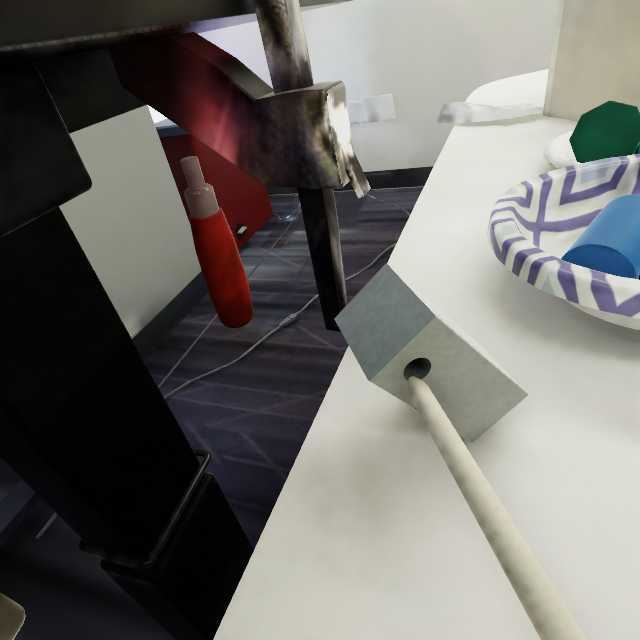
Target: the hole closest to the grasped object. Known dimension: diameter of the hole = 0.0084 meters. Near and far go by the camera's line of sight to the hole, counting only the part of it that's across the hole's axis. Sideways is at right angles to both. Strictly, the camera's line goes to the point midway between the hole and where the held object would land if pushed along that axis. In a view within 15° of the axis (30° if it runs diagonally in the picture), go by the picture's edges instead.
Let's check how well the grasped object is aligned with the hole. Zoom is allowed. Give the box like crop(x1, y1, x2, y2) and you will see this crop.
crop(340, 340, 470, 470)
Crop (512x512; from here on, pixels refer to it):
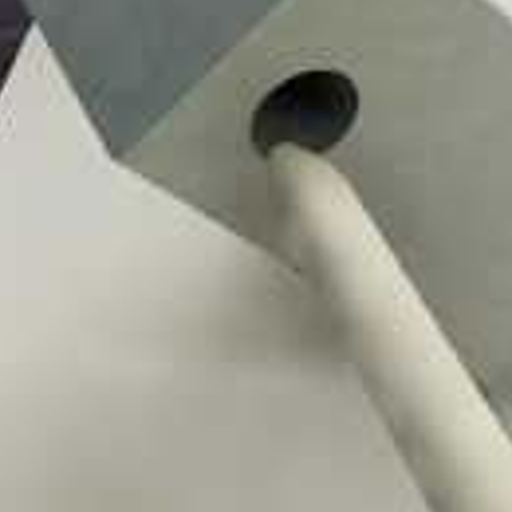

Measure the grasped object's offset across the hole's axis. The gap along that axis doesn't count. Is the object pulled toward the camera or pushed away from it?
pushed

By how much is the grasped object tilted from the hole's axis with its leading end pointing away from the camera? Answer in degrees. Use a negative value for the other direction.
8

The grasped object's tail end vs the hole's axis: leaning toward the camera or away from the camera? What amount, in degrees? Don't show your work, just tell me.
Toward, 8 degrees

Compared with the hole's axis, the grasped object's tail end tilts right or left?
Left

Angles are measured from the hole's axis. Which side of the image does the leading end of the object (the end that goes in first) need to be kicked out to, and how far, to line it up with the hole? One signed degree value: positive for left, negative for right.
3°

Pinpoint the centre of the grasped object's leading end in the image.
[283, 154]

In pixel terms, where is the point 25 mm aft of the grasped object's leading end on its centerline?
[429, 407]

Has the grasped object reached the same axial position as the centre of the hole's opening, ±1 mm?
Yes

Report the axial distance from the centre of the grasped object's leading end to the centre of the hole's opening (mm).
0.7 mm

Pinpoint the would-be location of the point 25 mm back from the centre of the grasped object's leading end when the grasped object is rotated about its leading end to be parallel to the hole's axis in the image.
[469, 426]

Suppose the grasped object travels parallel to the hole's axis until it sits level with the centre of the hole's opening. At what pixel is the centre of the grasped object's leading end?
[279, 148]

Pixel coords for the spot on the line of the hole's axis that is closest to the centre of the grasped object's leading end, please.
[309, 123]
